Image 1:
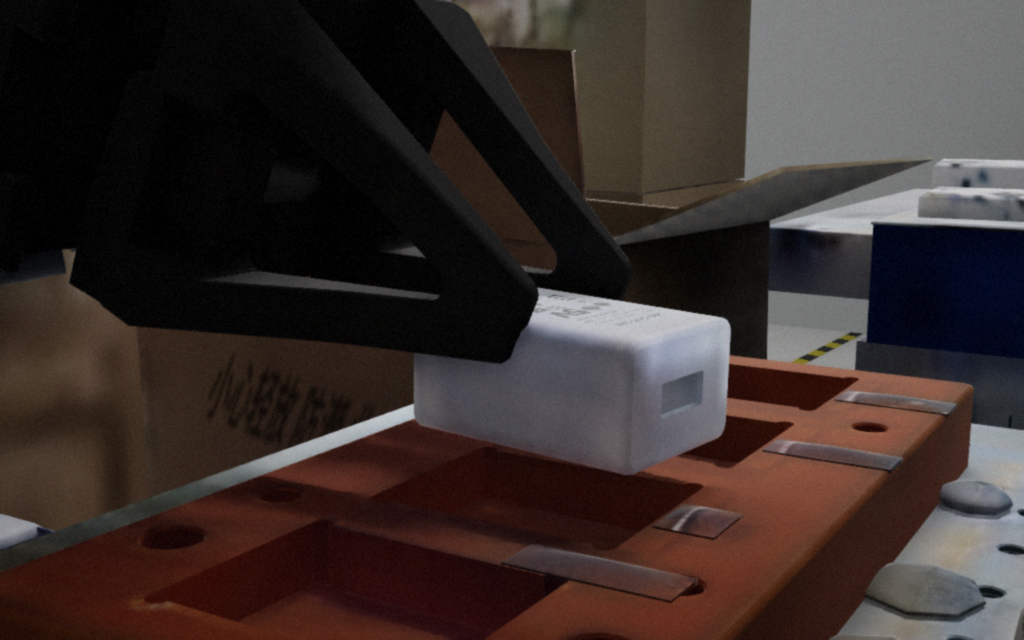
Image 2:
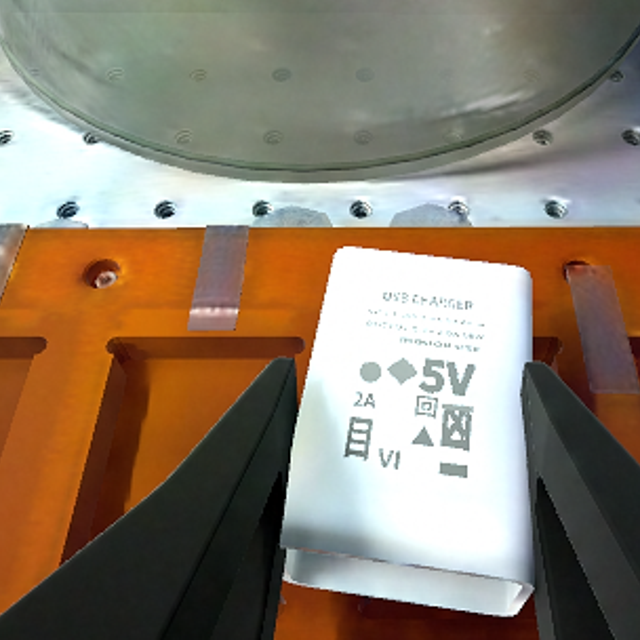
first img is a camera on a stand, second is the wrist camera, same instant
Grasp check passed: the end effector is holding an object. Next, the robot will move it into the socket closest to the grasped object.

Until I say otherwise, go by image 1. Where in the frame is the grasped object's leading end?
(570, 433)

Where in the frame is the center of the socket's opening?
(539, 491)

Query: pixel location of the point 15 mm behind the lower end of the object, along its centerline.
(572, 352)

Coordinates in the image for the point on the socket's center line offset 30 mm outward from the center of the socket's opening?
(541, 323)

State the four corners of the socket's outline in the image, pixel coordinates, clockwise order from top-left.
(364, 498), (484, 445), (708, 485), (611, 552)

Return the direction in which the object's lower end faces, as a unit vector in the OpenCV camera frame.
[-0.01, 0.98, 0.19]

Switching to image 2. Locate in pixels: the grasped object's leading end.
(413, 442)

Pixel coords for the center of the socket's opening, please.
(471, 461)

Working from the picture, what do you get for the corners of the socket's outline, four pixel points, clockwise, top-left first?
(364, 335), (560, 335), (607, 621), (358, 621)

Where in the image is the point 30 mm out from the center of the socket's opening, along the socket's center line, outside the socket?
(489, 394)

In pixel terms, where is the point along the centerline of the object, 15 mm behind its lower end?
(416, 407)

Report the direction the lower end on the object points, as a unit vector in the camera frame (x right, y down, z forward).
[-0.01, 0.66, 0.75]

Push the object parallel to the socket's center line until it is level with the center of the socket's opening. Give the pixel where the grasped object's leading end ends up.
(412, 458)

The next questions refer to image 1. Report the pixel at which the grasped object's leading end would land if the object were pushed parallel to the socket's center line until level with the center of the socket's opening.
(569, 477)

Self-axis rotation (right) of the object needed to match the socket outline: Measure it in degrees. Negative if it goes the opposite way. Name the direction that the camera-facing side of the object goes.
8

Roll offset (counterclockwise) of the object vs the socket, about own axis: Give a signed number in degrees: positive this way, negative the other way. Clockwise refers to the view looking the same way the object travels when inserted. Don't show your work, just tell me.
-8

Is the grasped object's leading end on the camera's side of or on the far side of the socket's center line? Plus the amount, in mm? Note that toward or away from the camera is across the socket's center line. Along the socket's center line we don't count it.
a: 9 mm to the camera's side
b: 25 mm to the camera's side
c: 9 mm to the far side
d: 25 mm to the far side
c

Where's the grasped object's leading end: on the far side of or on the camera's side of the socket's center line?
Far side

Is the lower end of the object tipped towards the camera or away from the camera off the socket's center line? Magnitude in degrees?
0 degrees

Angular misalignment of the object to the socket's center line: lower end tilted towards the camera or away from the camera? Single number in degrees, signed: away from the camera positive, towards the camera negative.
0

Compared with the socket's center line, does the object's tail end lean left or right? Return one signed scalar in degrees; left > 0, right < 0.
0

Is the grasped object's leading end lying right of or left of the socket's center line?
Right

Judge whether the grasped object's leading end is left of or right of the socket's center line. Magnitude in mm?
5 mm right

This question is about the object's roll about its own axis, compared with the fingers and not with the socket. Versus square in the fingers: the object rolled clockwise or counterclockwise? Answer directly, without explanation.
Clockwise

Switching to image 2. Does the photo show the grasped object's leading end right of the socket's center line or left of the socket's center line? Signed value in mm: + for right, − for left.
-10

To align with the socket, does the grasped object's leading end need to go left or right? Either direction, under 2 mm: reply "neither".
Right
